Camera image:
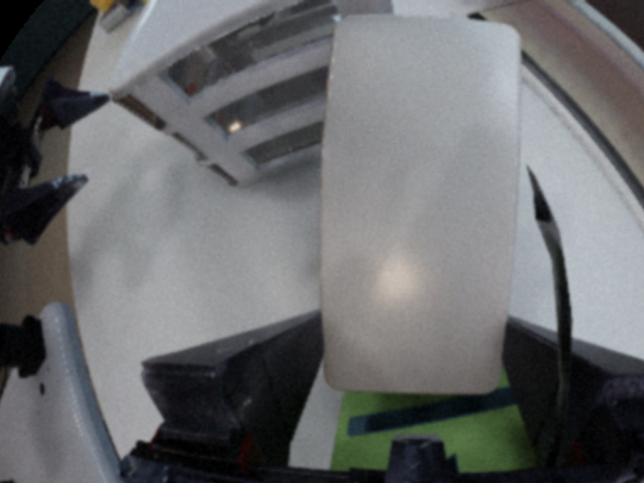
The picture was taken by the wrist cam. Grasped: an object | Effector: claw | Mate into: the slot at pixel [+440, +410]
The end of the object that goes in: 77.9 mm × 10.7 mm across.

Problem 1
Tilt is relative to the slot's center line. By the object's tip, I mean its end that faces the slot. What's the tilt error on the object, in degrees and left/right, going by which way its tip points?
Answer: 15° left
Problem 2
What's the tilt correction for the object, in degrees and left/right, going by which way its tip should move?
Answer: 15° right
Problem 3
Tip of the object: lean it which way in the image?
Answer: Right
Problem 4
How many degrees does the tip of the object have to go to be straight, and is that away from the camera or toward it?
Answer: 10°, away from the camera
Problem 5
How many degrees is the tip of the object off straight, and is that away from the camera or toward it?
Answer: 10°, toward the camera
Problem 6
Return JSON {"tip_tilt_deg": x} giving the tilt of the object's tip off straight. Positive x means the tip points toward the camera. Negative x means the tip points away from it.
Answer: {"tip_tilt_deg": 10}
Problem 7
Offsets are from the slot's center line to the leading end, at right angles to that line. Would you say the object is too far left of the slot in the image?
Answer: Yes
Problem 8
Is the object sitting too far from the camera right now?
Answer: No
